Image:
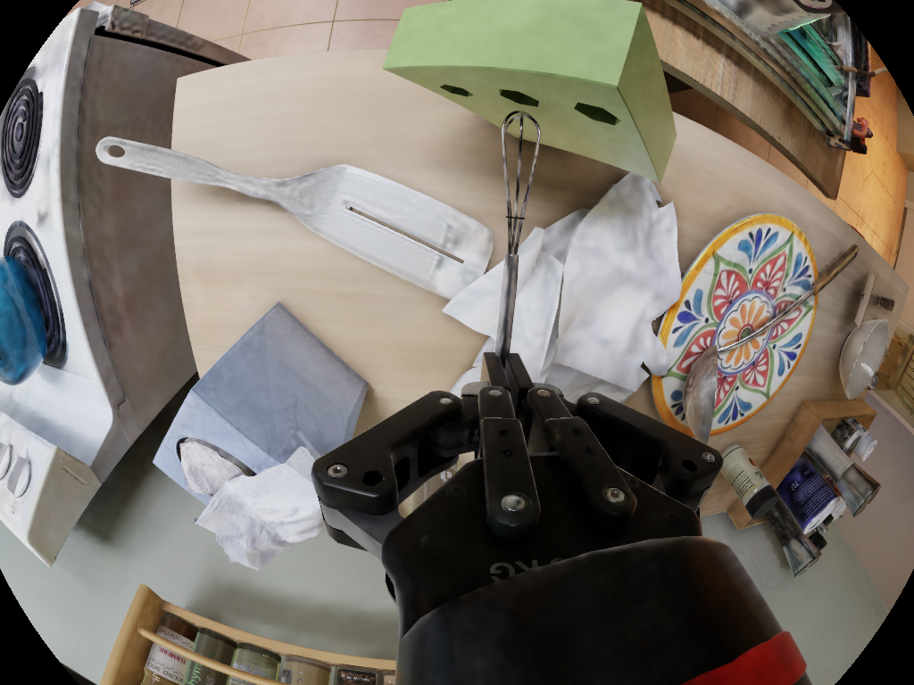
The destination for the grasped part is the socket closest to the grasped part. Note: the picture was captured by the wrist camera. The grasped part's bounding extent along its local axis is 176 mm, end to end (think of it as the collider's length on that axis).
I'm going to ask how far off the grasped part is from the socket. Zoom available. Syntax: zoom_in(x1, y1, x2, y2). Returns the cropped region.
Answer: zoom_in(400, 50, 640, 290)
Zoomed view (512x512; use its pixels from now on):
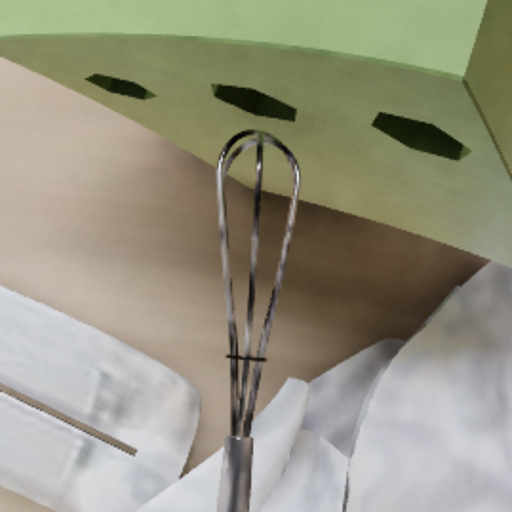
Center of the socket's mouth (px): (254, 102)
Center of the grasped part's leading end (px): (261, 130)
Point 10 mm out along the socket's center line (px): (239, 146)
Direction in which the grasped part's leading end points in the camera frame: [0.06, -0.93, -0.36]
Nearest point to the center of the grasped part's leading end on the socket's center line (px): (246, 123)
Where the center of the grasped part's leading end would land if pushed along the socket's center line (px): (268, 109)
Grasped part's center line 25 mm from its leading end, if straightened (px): (223, 240)
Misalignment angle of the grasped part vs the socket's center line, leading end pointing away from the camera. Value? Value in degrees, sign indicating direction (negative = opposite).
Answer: 4
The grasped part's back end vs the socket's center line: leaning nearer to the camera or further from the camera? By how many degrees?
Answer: 4° nearer
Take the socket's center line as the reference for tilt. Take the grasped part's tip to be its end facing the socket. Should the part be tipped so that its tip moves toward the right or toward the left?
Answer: Its tip should move toward the right.
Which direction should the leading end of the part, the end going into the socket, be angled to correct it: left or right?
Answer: right
